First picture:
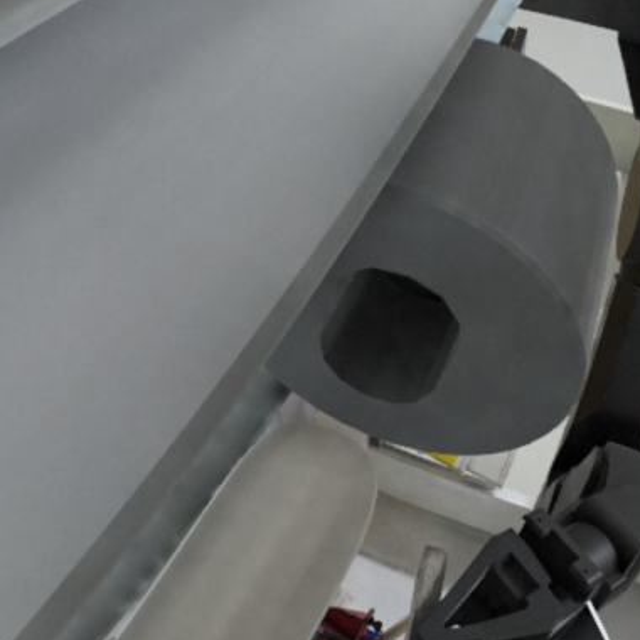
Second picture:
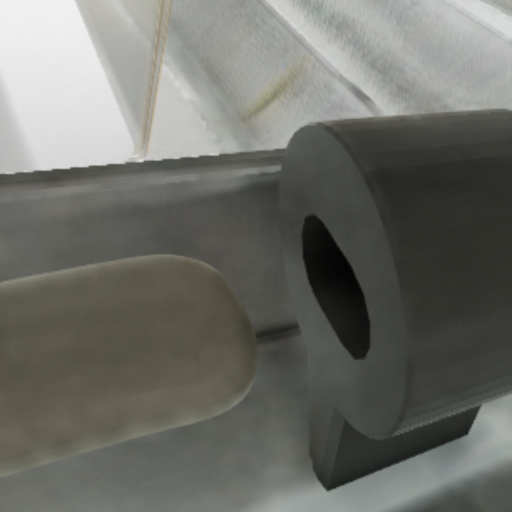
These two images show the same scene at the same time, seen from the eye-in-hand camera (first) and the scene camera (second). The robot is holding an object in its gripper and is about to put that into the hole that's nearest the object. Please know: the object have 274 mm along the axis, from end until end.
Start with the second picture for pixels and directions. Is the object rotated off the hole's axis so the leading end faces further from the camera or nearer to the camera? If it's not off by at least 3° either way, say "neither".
neither

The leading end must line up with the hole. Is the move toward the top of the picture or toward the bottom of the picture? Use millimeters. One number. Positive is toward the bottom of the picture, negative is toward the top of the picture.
-2

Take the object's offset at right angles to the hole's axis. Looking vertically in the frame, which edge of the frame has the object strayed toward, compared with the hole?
The bottom edge

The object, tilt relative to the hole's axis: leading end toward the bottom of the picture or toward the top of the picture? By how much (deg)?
2° up

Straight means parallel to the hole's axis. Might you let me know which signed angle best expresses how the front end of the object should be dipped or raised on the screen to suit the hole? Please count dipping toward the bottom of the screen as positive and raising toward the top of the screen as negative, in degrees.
+2°

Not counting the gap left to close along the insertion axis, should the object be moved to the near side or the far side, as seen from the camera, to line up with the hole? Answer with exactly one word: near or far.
far
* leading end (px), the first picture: (331, 450)
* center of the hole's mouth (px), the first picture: (384, 343)
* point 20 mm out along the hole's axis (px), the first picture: (313, 479)
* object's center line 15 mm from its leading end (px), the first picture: (266, 561)
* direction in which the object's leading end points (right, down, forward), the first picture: [0.53, -0.66, 0.54]
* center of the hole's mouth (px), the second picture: (333, 286)
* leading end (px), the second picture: (242, 319)
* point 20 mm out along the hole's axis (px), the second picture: (196, 315)
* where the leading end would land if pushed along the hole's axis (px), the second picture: (340, 297)
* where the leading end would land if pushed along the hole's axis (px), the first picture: (380, 355)
